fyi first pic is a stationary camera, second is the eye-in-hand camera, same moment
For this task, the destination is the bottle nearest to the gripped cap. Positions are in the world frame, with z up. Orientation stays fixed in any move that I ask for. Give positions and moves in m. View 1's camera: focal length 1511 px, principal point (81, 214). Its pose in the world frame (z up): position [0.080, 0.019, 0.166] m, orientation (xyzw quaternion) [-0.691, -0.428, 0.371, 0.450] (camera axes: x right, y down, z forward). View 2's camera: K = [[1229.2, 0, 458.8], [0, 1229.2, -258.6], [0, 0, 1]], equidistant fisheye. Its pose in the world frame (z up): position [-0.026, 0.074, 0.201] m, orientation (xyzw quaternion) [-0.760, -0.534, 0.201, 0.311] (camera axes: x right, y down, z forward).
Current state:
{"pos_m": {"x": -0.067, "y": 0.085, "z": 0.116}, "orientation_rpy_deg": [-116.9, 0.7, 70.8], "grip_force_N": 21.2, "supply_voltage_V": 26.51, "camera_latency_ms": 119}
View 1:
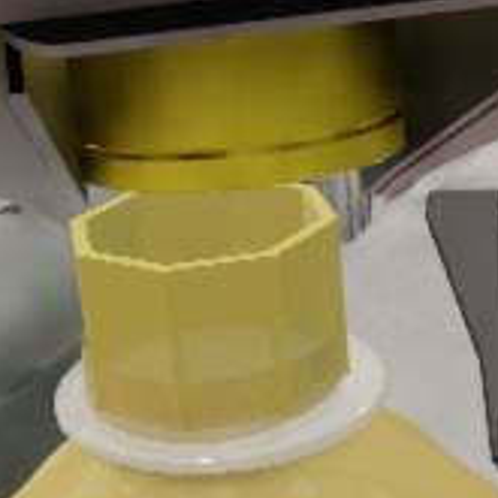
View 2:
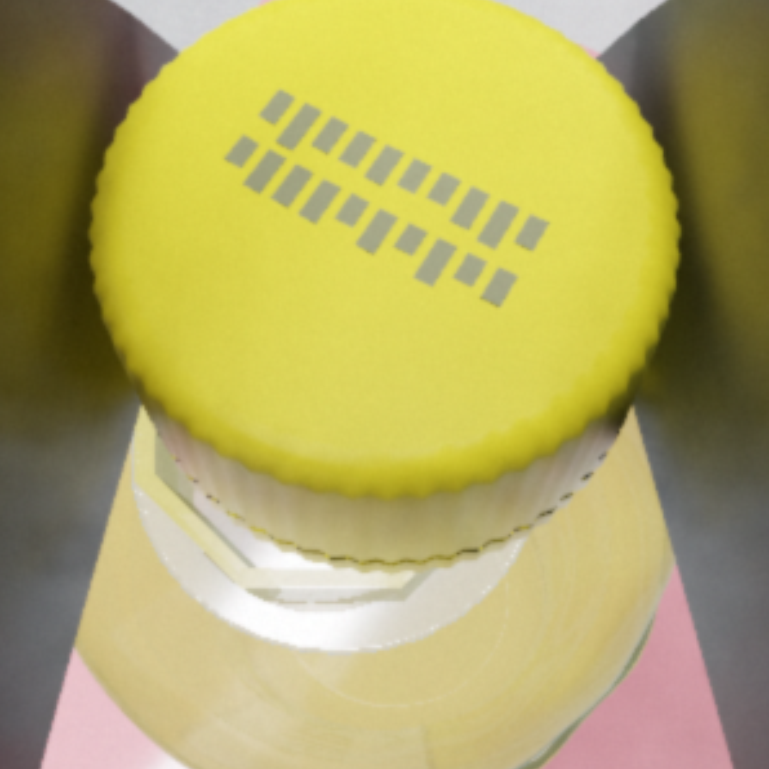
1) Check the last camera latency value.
119 ms
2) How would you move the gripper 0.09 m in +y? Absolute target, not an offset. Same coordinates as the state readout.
{"x": -0.067, "y": 0.175, "z": 0.116}
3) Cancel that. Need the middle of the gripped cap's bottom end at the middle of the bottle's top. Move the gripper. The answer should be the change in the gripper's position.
{"x": 0.002, "y": -0.006, "z": -0.005}
